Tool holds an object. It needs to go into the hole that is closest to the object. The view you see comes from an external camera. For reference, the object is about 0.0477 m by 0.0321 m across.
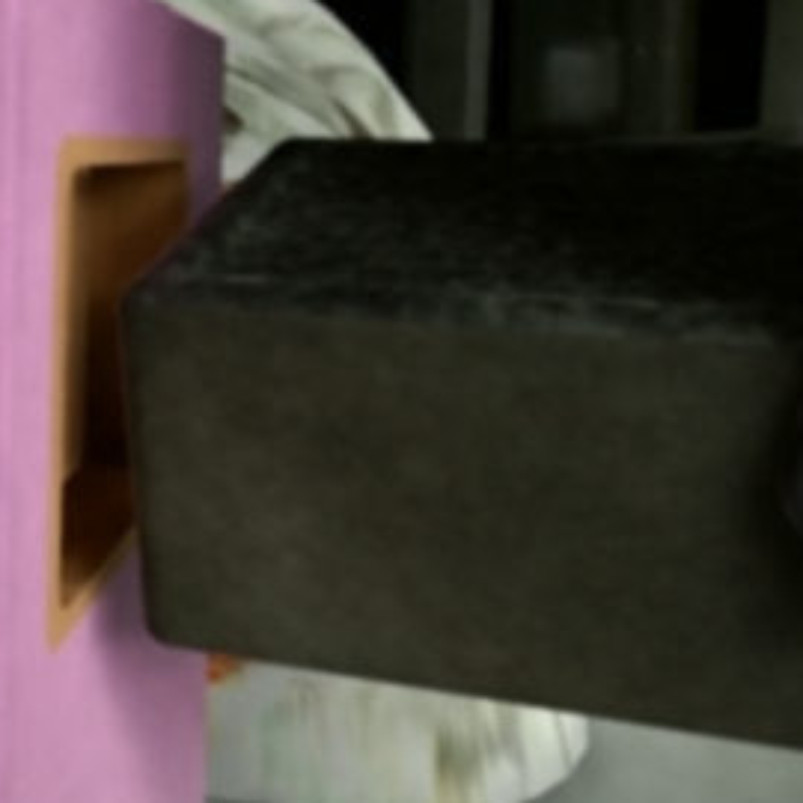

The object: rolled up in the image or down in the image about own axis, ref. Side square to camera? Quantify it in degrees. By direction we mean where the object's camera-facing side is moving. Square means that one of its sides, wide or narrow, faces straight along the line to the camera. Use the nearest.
25° down
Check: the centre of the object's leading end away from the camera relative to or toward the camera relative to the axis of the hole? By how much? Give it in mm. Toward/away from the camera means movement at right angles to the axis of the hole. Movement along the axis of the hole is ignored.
0.1 mm away
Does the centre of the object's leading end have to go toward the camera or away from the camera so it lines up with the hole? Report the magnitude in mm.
0.1 mm toward
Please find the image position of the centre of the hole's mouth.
(133, 348)
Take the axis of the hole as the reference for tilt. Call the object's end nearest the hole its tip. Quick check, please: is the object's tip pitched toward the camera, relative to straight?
No
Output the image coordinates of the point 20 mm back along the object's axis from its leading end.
(430, 377)
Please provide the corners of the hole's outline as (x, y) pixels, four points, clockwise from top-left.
(68, 165), (186, 160), (177, 469), (57, 620)
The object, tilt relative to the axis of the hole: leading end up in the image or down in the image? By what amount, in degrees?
1° up
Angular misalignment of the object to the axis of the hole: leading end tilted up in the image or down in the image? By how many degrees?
1° up
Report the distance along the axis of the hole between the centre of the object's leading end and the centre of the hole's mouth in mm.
7.8 mm
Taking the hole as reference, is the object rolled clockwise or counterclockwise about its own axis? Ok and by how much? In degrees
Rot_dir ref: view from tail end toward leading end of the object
15° counterclockwise
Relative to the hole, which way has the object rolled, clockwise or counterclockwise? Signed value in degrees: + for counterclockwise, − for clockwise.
15
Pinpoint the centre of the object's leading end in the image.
(214, 360)
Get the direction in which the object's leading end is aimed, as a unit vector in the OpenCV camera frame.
[-0.93, -0.04, 0.37]
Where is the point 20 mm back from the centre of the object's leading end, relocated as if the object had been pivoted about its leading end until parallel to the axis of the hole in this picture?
(433, 373)
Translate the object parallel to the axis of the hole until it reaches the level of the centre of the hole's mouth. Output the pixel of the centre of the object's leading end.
(133, 355)
